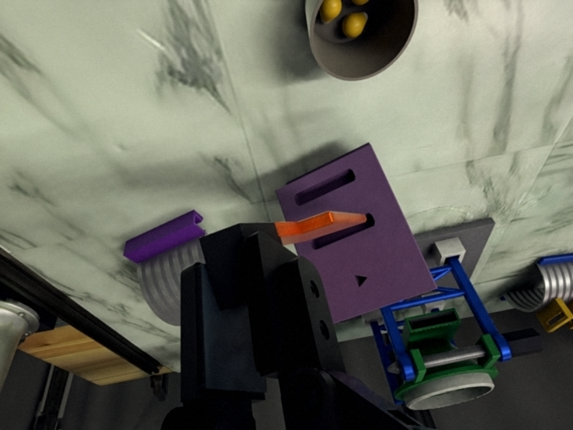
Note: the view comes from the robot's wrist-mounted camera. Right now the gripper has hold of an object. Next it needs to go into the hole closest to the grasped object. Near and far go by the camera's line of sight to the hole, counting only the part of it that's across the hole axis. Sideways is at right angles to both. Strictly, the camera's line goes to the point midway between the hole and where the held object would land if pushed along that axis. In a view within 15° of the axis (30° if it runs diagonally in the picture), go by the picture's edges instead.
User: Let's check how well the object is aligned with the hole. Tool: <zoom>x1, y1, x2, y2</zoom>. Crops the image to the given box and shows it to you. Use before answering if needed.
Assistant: <zoom>150, 40, 400, 290</zoom>
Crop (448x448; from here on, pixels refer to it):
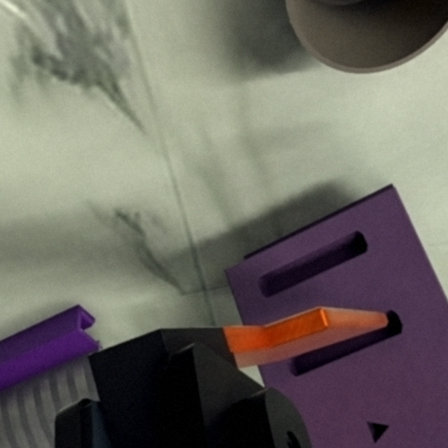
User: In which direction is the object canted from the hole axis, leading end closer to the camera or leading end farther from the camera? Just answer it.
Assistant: Farther
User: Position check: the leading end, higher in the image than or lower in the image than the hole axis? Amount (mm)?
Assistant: 0.1 mm higher
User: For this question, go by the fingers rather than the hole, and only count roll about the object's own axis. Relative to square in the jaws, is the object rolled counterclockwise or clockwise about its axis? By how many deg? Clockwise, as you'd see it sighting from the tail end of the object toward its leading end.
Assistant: 6° clockwise
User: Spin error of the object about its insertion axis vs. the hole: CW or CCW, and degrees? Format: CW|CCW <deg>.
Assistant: CW 5
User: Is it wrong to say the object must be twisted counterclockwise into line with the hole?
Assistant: No
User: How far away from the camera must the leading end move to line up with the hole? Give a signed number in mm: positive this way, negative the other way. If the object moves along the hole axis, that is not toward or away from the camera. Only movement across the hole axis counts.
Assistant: -0.4
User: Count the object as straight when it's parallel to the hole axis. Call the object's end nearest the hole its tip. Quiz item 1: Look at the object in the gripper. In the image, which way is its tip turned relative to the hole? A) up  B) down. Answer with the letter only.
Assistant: A
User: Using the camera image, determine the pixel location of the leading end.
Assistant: (330, 336)
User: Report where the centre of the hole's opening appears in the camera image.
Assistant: (342, 343)
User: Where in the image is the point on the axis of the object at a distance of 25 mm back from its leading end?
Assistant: (314, 338)
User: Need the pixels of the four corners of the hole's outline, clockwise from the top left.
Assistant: (284, 355), (394, 308), (405, 331), (292, 378)
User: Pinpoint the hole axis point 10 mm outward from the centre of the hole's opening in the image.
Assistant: (337, 340)
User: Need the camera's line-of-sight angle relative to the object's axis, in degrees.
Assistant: 13
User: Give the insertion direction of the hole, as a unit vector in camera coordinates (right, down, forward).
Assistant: [0.38, 0.17, 0.91]
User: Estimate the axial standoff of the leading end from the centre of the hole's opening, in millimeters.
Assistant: 20.0
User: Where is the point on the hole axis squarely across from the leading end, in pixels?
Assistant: (331, 337)
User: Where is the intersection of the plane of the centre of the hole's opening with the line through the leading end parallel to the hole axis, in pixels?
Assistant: (341, 343)
